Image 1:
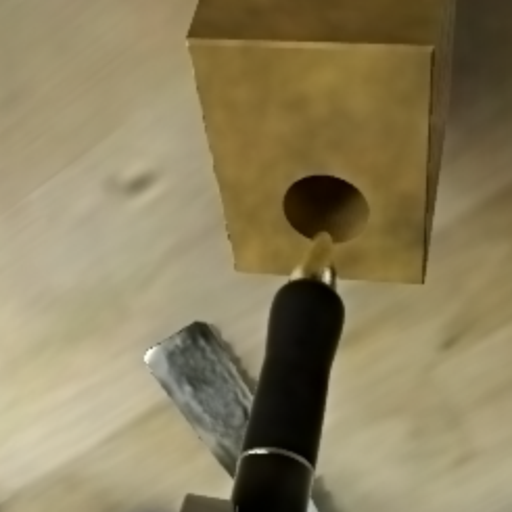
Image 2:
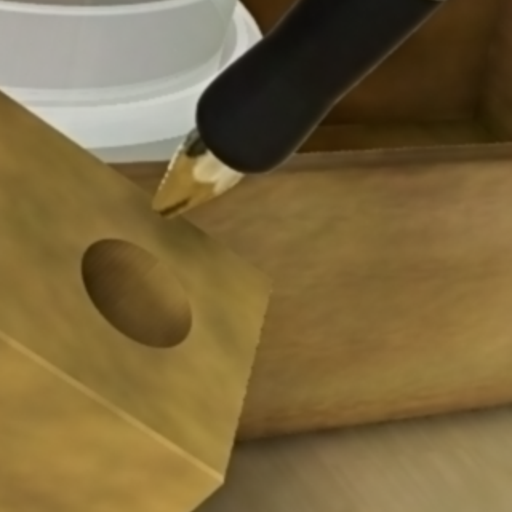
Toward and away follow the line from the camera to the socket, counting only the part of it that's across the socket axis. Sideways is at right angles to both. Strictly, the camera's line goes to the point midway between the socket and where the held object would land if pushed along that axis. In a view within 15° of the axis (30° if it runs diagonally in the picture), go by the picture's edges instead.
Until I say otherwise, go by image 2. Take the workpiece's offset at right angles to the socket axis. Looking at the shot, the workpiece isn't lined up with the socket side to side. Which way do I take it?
Right
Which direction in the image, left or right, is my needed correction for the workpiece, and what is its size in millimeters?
Right, 5 mm
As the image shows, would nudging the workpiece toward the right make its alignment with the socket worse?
No
